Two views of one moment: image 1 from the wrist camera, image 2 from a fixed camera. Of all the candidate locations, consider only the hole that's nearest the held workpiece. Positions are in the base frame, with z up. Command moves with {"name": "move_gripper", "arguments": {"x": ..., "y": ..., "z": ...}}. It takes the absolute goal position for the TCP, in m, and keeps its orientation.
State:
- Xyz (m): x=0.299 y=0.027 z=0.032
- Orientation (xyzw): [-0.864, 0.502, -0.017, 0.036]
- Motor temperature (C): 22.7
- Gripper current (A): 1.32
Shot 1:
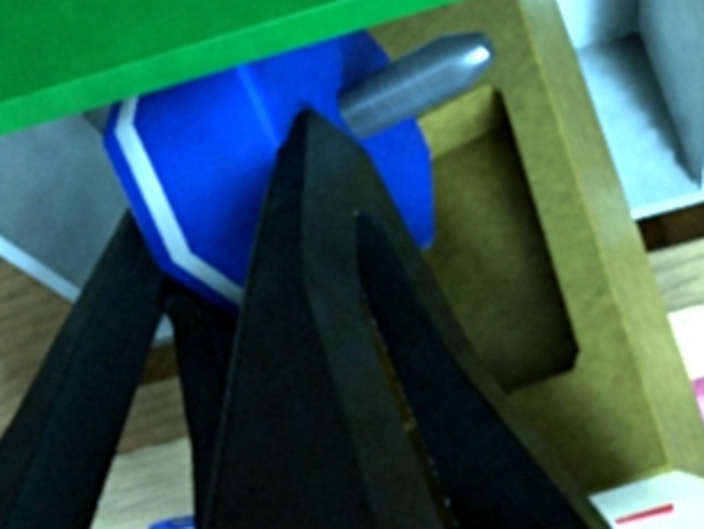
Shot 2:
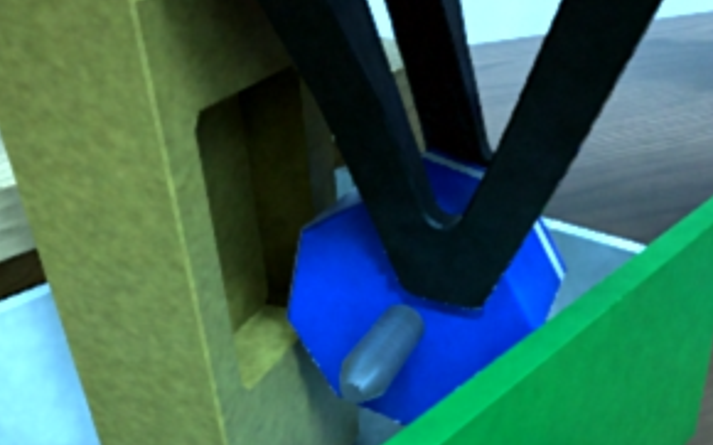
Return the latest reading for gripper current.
1.32 A
